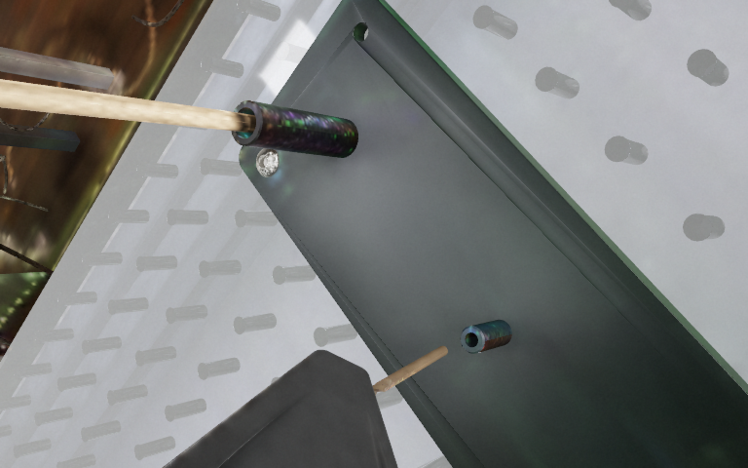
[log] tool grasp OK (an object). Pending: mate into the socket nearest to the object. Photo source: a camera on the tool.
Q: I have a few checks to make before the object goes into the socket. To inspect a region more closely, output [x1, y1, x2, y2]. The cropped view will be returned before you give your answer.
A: [350, 270, 540, 460]
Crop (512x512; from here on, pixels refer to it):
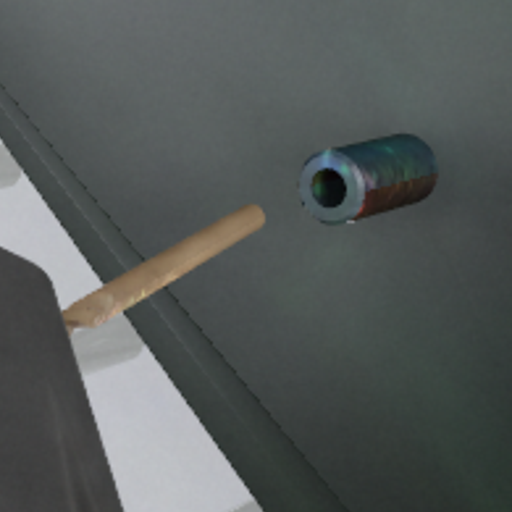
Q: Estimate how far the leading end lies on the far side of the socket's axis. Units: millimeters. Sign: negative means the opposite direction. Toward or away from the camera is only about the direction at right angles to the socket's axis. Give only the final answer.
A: 5
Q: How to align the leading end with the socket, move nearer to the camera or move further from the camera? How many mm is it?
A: nearer, 5 mm
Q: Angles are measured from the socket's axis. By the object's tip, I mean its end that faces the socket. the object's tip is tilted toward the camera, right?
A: no
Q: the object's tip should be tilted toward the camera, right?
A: yes
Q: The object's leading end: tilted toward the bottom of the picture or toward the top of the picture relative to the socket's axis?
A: up
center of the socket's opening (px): (328, 188)
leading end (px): (253, 216)
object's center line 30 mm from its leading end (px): (90, 312)
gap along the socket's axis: 5 mm
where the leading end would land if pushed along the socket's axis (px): (282, 208)
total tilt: 9°
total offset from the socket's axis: 5 mm
